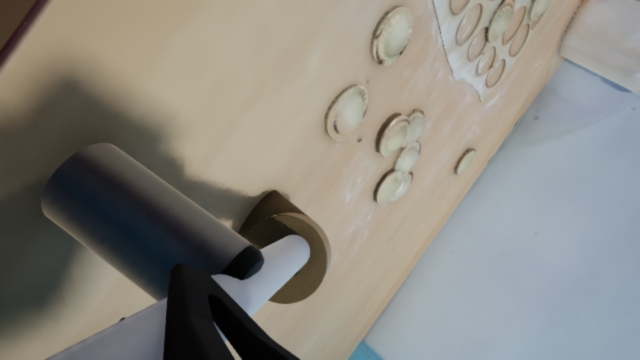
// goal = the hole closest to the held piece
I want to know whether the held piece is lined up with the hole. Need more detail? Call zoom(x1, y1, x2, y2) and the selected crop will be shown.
zoom(240, 180, 360, 300)
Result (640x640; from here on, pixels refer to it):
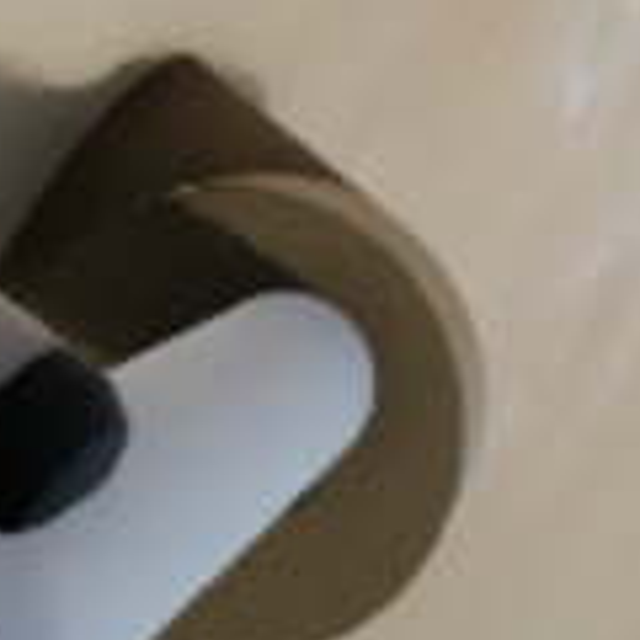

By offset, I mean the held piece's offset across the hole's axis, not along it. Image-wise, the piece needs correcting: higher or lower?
Lower

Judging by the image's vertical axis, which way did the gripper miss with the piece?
Up

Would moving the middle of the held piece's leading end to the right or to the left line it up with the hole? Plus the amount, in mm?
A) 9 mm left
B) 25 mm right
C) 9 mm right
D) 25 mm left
A

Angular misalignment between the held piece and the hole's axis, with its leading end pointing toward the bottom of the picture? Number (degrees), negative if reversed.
+1
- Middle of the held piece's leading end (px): x=286, y=381
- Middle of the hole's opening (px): x=229, y=424
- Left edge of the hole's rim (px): x=128, y=421
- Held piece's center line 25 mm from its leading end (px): x=244, y=411
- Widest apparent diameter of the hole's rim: 211 px
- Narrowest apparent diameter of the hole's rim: 201 px
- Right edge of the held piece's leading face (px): x=375, y=383
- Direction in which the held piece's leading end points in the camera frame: [0.15, 0.01, 0.99]
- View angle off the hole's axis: 18°
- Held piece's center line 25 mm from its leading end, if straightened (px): x=243, y=415
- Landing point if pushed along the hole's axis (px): x=291, y=377
